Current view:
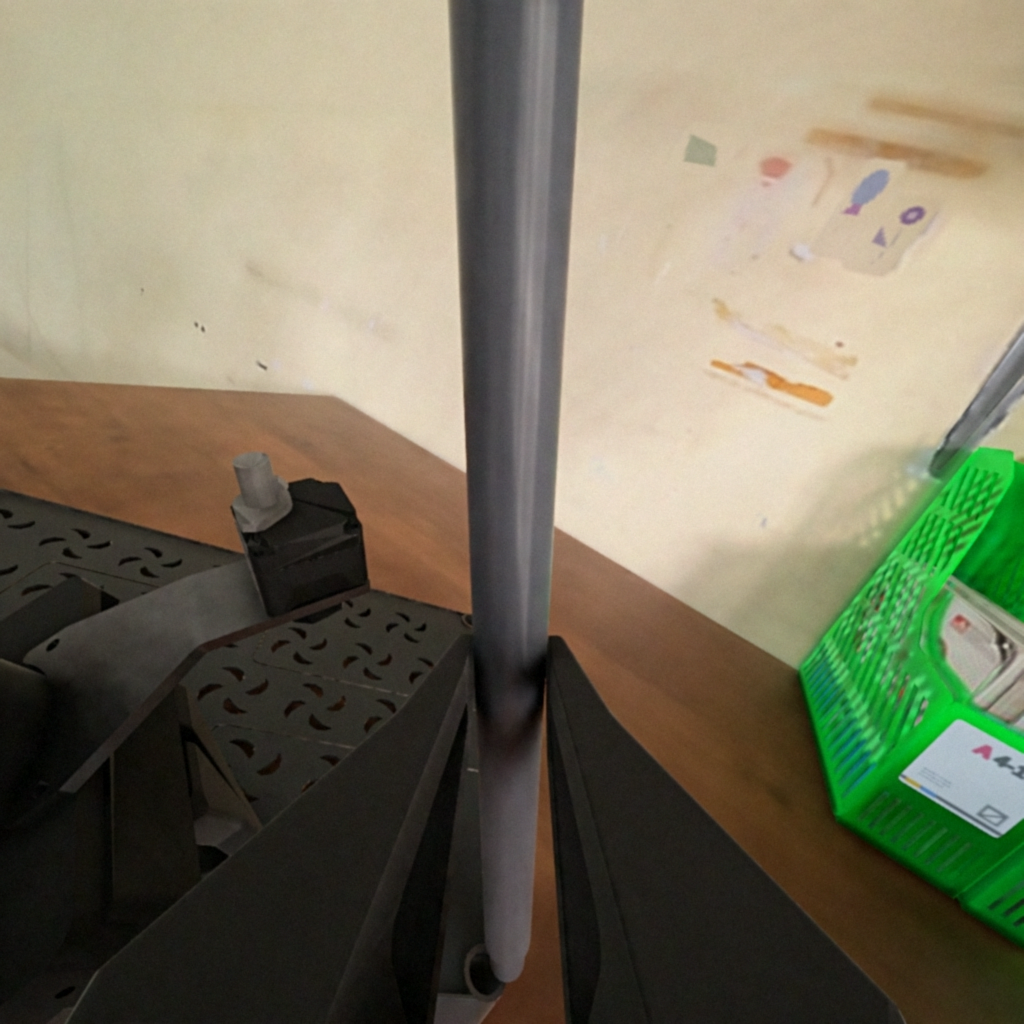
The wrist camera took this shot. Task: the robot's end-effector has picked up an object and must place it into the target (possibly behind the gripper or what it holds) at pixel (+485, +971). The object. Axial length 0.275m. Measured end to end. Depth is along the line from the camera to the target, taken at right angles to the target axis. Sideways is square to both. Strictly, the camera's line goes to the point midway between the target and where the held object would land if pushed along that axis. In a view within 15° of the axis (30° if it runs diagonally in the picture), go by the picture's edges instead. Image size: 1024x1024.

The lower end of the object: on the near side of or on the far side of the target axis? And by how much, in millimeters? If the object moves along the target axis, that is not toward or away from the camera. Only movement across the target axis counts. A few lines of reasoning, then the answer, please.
Leading end at [507, 959], target at [485, 971]
Gap along the axis ≈ 5.3 mm
Pushed straight in, it lands at [502, 966]
Its miss has a component of 16.9 px to the far side
Scale that way ≈ 2.87 px/mm
Offset = 16.9 / 2.87 = 5.9 mm
So: Far side, 5.9 mm
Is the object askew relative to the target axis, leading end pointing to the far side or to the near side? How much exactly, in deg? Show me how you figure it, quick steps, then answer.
Leading end at [507, 959]
50 mm back along its center line: [507, 890]
If it were straight, that would be at [564, 881]
The difference has a component of 42.1 px to the near side
At about 2.77 px/mm, that's 42.1 / 2.77 = 15.2 mm
Its back end leans asin(15.2 / 50) = 18° that way, so its leading end points to the far side
So: Far side, 18°
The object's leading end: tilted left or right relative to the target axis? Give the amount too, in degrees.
Right, 13°
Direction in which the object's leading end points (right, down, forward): [-0.01, 0.89, 0.47]
